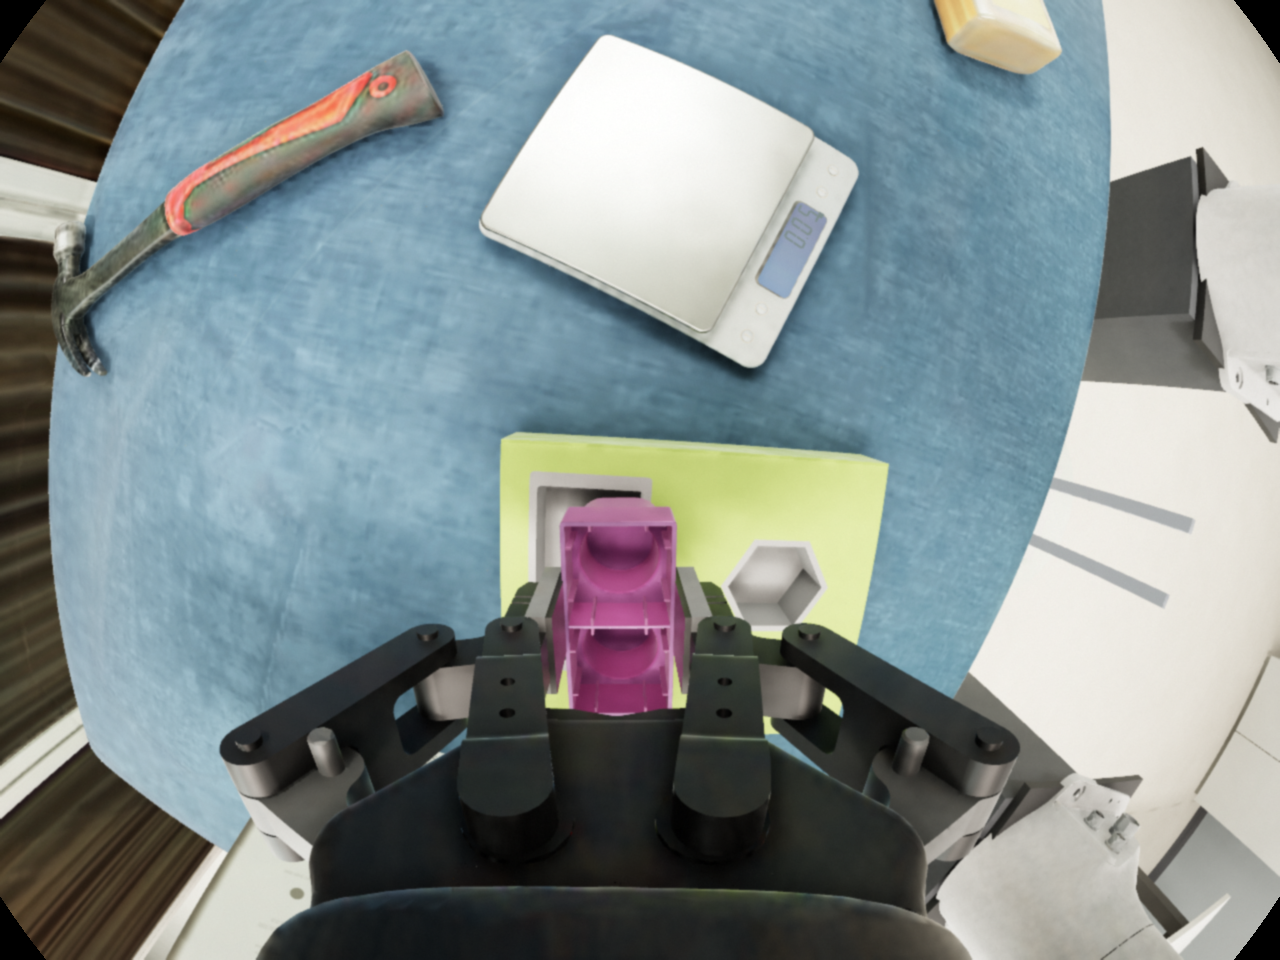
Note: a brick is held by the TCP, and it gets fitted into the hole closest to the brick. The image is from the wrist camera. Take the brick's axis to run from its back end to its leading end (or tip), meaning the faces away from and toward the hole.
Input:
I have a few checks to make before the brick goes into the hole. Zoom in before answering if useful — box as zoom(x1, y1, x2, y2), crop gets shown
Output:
zoom(410, 410, 800, 800)
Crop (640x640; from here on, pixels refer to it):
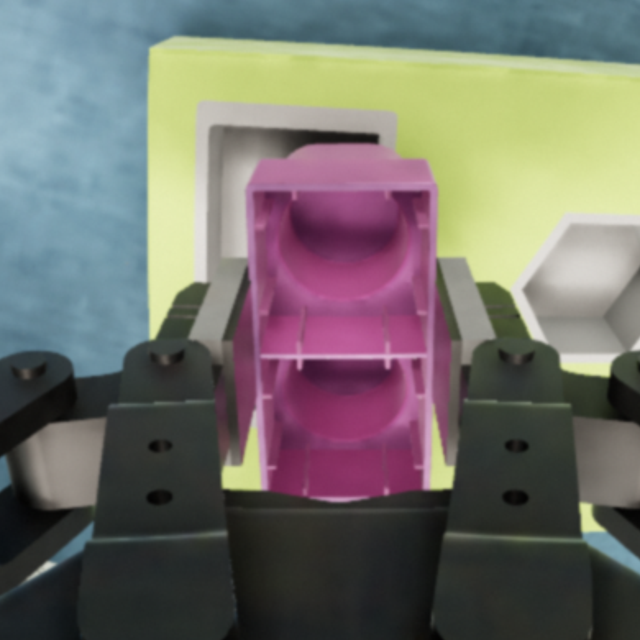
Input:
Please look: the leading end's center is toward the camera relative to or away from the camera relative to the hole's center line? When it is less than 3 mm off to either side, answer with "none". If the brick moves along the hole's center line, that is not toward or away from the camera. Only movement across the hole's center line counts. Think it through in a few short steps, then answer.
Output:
Leading end at (345,279), hole at (289,279)
Gap along the axis ≈ 7.0 mm
Pushed straight in, it lands at (345,267)
Its miss has a component of 17.7 px toward the camera
Scale that way ≈ 4.2 px/mm
Offset = 17.7 / 4.2 = 4.2 mm
Answer: Toward
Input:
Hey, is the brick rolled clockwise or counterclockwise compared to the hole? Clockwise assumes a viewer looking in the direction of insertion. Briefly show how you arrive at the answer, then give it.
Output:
Across its leading end, its midline runs from (280,279) to (410,278)
Matched to the hole, that would run from (280,275) to (410,282)
So it's rolled about 4° counterclockwise
Answer: Counterclockwise
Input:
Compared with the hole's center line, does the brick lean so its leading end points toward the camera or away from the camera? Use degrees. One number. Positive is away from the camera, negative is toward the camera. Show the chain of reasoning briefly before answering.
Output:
If it were straight, the brick would be seen about 21° from end-on
It's seen about 21° from end-on
Its back end leans 21 - 21 = 0°
Answer: 0
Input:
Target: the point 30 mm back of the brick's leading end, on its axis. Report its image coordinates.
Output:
(344,338)
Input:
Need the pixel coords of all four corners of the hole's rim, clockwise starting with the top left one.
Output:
(208,124), (383,134), (364,415), (207,405)
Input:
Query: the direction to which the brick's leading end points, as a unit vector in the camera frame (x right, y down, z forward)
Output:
[-0.03, -0.17, 0.98]
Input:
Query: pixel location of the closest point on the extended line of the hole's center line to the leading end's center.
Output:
(287,291)
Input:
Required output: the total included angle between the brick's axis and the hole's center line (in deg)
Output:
0°
